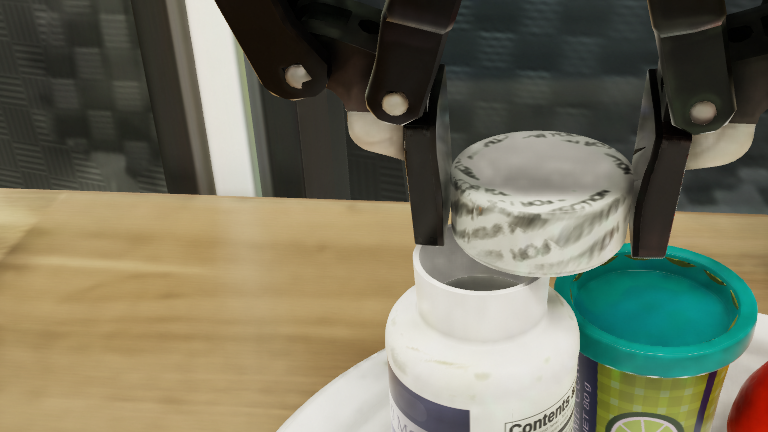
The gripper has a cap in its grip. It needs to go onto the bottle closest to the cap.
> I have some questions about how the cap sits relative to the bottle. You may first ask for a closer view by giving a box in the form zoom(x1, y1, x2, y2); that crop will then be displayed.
zoom(338, 0, 768, 430)
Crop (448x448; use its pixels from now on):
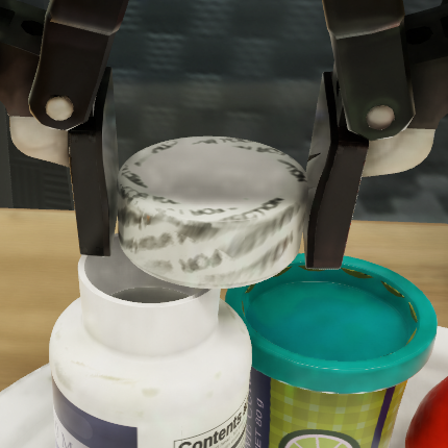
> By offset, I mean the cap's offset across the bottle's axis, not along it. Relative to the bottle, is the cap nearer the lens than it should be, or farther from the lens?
Farther
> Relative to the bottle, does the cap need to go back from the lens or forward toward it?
Forward toward the lens, 5.5 mm.
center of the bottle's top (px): (149, 265)
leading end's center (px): (207, 242)
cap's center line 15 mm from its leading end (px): (210, 181)
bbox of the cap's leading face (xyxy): [118, 200, 298, 292]
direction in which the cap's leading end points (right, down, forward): [0.04, 0.86, 0.50]
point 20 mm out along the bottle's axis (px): (149, 183)
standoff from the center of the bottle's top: 2.6 mm
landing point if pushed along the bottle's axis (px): (206, 252)
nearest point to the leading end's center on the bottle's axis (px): (149, 254)
